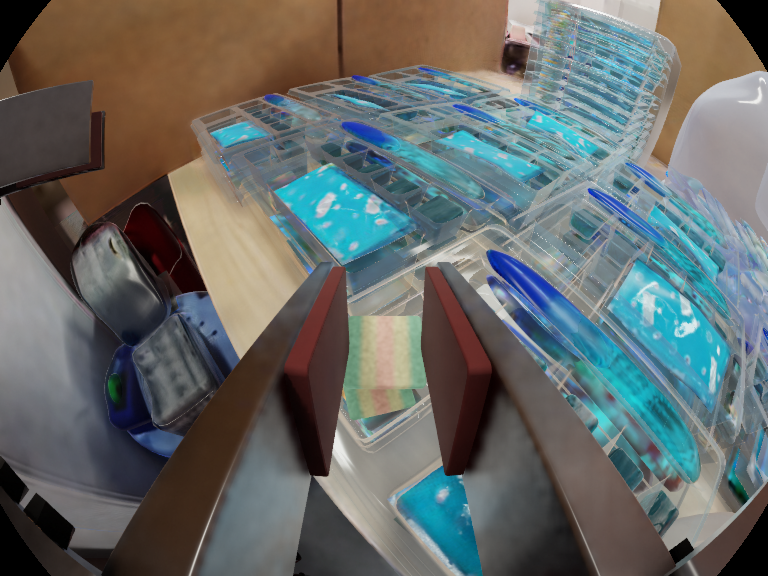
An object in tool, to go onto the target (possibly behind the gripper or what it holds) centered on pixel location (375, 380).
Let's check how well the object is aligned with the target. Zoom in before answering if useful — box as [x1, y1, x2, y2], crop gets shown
[320, 280, 510, 470]
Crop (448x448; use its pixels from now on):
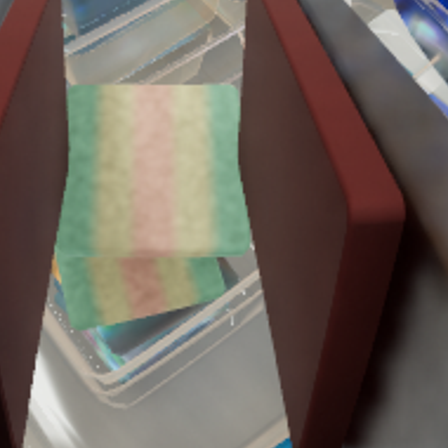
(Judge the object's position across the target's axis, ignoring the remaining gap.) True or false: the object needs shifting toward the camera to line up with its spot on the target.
True
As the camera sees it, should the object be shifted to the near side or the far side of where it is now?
the near side
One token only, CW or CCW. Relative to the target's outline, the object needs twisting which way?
CCW
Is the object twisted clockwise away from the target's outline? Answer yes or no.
Yes
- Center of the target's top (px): (130, 236)
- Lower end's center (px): (153, 172)
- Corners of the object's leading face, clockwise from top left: (69, 94), (235, 94), (248, 258), (58, 258)
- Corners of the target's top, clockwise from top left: (39, 182), (184, 151), (228, 292), (70, 329)
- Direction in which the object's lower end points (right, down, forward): [-0.01, 0.63, 0.77]
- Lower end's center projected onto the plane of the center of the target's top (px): (152, 225)
